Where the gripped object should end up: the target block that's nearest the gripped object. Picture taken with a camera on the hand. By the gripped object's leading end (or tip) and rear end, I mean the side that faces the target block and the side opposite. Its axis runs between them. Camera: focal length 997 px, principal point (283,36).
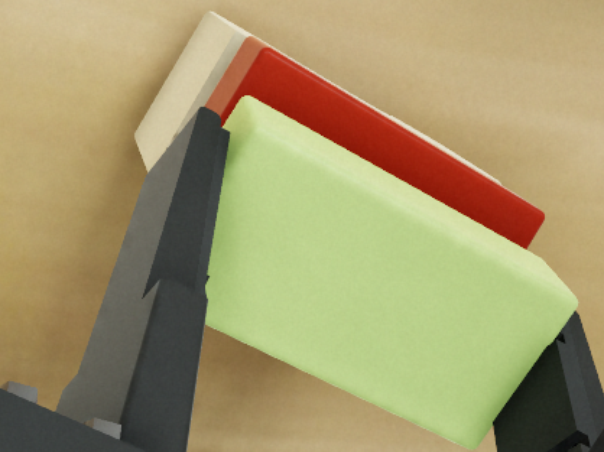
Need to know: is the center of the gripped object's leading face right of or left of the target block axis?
Left
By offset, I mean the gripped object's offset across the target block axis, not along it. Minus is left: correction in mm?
4.4 mm
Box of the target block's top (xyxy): [165, 43, 552, 364]
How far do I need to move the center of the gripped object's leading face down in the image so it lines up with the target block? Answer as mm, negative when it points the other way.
-5.4
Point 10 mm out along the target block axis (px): (389,232)
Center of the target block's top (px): (368,212)
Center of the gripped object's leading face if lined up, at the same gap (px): (376,220)
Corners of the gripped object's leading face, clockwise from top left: (243,90), (543,257), (445,398), (141,250)
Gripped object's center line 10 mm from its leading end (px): (366,284)
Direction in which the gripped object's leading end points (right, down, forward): [-0.17, -0.25, 0.95]
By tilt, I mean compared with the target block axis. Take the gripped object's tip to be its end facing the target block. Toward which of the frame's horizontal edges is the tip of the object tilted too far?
Toward the top edge
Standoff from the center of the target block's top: 4.2 mm
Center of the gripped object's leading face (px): (350,254)
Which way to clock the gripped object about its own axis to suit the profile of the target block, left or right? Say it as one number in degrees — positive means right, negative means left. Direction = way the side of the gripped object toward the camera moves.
1
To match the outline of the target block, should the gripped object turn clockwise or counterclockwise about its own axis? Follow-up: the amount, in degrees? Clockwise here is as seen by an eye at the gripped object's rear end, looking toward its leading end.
1 deg clockwise
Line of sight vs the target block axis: 26 deg
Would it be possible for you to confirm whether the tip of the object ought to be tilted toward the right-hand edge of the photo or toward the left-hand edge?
It ought to be tilted toward the left-hand edge.
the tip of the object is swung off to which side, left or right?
right
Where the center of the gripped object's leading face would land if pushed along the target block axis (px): (343,245)
